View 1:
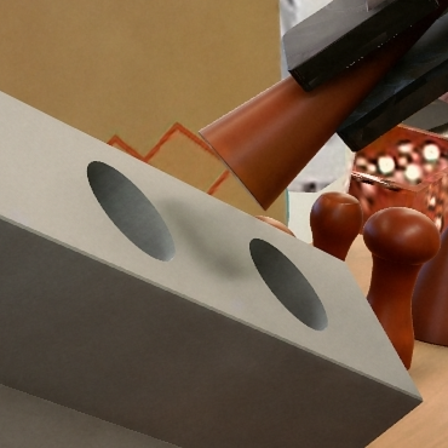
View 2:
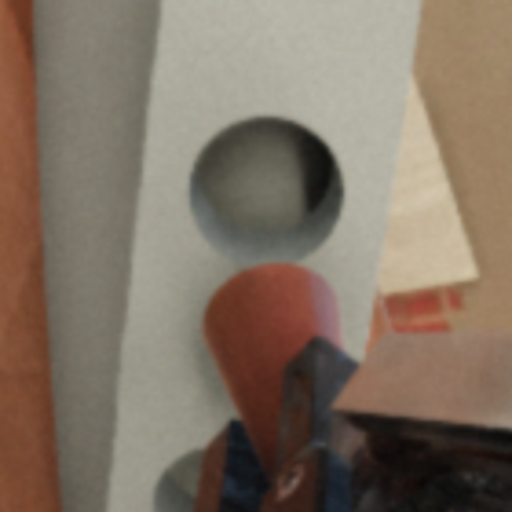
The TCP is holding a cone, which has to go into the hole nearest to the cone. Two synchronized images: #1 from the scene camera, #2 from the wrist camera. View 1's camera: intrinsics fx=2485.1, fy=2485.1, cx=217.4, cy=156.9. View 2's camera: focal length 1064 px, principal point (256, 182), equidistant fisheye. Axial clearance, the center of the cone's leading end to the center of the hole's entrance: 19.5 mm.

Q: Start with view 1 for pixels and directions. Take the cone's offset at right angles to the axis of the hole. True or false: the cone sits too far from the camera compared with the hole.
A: True

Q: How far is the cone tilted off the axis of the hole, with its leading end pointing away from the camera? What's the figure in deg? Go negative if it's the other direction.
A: -18

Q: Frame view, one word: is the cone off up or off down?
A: down
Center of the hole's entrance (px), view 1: (131, 210)
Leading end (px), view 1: (231, 171)
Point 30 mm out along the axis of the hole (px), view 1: (225, 130)
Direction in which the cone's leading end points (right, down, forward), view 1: [-0.77, 0.64, -0.02]
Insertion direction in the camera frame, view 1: [-0.73, 0.62, 0.29]
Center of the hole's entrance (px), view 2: (266, 193)
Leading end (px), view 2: (271, 321)
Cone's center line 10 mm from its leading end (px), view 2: (281, 355)
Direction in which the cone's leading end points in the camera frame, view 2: [-0.15, -0.47, 0.87]
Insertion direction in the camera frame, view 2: [-0.01, -0.20, 0.98]
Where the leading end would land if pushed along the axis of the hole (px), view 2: (269, 288)
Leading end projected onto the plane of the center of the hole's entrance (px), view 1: (171, 222)

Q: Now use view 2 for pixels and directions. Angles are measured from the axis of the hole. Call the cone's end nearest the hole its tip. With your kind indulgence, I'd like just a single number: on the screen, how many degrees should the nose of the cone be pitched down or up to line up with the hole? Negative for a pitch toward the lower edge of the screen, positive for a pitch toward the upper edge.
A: -16°

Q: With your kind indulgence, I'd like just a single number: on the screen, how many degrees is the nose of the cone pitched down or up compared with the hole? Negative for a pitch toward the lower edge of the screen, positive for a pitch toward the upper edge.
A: +16°
